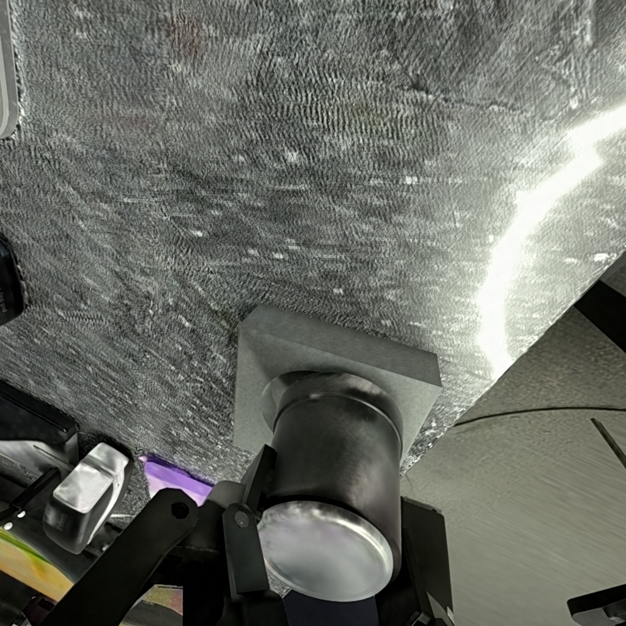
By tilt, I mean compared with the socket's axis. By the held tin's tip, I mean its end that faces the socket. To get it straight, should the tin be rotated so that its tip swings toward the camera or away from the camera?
Toward the camera
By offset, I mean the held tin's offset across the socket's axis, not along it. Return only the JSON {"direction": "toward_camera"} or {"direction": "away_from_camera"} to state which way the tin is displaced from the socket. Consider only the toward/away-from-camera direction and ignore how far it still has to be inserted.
{"direction": "toward_camera"}
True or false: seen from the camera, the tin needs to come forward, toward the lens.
False
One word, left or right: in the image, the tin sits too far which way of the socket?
right
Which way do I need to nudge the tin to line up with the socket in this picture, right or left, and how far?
Left, 13.3 mm
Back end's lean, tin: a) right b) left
a
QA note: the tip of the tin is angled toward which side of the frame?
Left
